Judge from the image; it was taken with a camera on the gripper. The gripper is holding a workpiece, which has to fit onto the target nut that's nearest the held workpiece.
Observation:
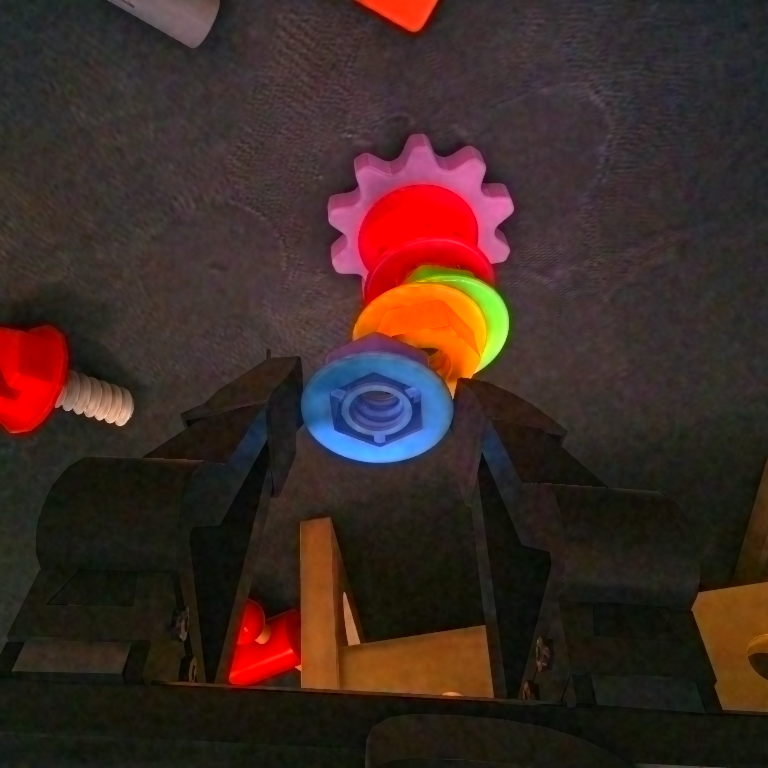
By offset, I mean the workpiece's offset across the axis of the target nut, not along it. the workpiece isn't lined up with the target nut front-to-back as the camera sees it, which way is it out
forward, toward the camera
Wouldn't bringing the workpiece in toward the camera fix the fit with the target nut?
No
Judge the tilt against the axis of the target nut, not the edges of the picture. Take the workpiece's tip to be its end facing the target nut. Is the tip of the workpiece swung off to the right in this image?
Yes.
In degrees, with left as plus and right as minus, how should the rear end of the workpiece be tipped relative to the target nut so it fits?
-7°
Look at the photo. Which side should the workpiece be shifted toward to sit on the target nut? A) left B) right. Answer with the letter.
B
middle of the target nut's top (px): (426, 369)
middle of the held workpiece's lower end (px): (378, 375)
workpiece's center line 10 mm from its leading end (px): (377, 404)
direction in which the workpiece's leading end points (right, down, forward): [0.03, -0.67, 0.74]
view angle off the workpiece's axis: 42°
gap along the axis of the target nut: 1.5 mm
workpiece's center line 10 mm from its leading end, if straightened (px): (382, 403)
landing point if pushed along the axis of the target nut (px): (378, 371)
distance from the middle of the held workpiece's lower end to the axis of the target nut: 11.6 mm
